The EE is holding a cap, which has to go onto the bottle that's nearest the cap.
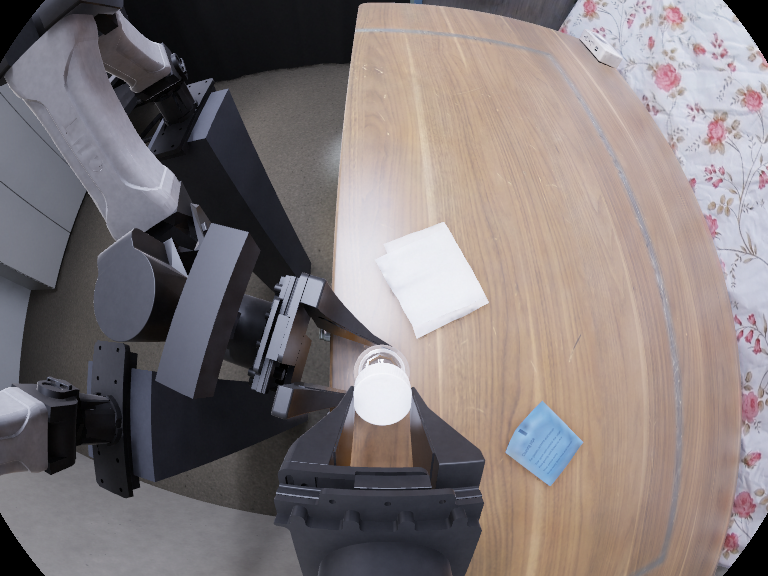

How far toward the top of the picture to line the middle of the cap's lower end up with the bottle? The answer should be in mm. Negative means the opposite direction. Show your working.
Bottom at [382, 388], bottle at [382, 370]
Gap along the axis ≈ 21.7 mm
Pushed straight on, it lands at [382, 388]
Its miss has a component of 17.3 px toward the bottom of the picture
Scale that way ≈ 1.35 px/mm
Offset = 17.3 / 1.35 = 12.8 mm
So: 12.8

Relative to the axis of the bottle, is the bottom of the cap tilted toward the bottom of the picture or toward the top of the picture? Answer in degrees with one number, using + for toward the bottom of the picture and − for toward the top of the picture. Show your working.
Bottom at [382, 388]
10 mm back along its center line: [382, 395]
If it were straight, that would be at [382, 388]
The difference has a component of 6.5 px toward the bottom of the picture
At about 1.56 px/mm, that's 6.5 / 1.56 = 4.2 mm
Its top leans asin(4.2 / 10) = 25° that way, so its bottom points toward the top of the picture
So: -25

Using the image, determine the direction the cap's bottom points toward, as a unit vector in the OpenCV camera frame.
[-0.01, -0.11, 0.99]

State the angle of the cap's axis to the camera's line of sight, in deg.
25 degrees

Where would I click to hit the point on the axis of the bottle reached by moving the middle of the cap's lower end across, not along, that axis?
[382, 369]

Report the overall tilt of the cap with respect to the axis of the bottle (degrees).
24 degrees
